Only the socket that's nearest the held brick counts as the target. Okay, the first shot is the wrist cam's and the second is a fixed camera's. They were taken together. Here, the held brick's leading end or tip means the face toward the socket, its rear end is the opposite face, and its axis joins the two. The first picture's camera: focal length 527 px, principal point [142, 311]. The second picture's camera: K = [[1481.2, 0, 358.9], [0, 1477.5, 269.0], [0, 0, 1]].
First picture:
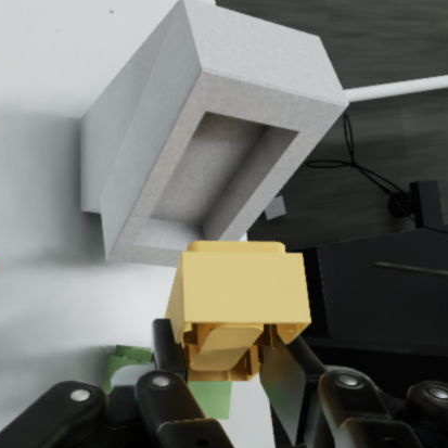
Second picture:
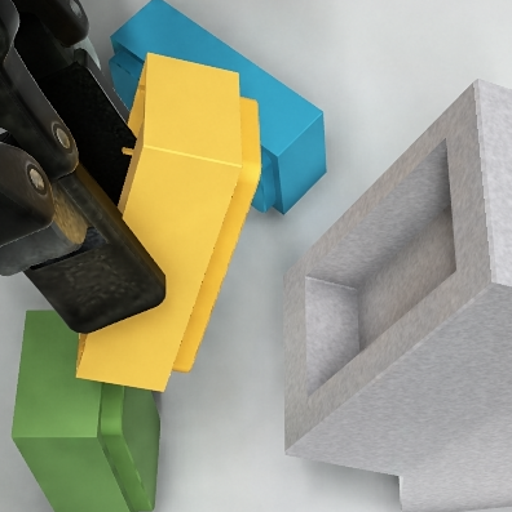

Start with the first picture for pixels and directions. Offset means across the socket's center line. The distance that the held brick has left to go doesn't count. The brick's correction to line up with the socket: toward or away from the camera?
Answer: Toward
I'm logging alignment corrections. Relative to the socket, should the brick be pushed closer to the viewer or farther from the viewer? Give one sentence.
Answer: It should be pushed closer to the viewer.
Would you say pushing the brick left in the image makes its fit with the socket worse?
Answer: Yes
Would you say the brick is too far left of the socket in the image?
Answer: Yes
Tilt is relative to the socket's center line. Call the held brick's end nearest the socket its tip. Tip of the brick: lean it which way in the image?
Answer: Left
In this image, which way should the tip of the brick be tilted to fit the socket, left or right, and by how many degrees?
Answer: Left, 8.2 degrees
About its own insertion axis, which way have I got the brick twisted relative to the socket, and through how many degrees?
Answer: Counterclockwise, through 17.5 degrees.
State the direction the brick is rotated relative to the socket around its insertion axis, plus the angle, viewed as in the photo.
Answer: counterclockwise, 17.5°
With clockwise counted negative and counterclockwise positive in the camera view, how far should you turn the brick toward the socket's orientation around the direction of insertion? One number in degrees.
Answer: -17.5°
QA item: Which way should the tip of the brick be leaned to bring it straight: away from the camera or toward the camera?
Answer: The tip should be leaned 6.5° away from the camera.
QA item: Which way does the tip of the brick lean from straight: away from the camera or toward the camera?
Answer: The tip leans 6.5° toward the camera.
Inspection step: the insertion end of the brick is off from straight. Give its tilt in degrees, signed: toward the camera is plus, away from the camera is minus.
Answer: 6.5°
